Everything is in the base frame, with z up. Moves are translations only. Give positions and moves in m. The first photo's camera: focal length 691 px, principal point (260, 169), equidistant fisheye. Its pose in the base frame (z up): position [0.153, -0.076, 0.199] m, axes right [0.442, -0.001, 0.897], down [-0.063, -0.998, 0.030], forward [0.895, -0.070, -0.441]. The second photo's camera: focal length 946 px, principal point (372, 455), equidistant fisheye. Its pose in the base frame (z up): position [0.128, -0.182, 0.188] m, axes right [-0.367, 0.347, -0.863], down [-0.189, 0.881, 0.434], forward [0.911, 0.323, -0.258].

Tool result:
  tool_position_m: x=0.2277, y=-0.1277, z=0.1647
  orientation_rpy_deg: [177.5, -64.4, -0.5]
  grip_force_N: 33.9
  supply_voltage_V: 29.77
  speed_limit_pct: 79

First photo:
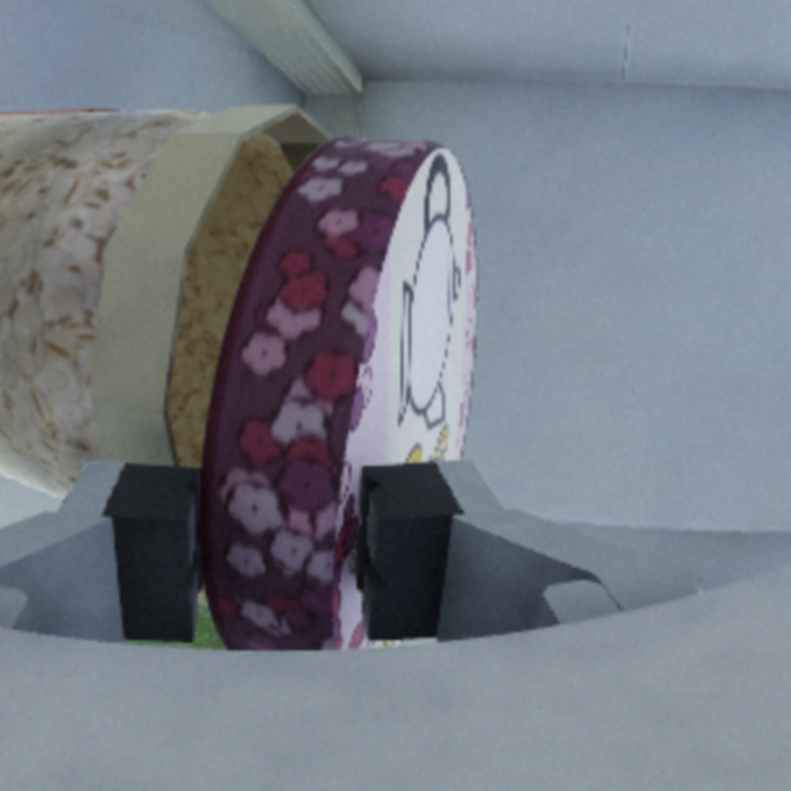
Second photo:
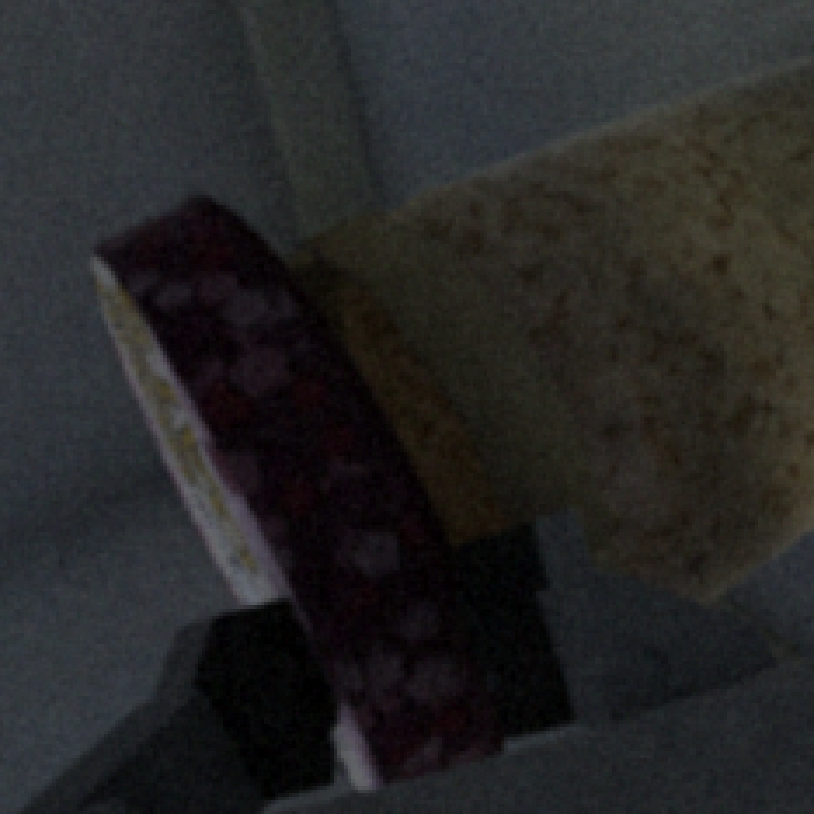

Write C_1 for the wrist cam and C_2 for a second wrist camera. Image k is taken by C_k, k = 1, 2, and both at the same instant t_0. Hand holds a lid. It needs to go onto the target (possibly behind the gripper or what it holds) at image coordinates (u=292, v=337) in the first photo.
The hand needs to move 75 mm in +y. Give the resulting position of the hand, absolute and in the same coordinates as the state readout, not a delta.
x=0.2277, y=-0.0527, z=0.1647
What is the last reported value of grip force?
33.9 N
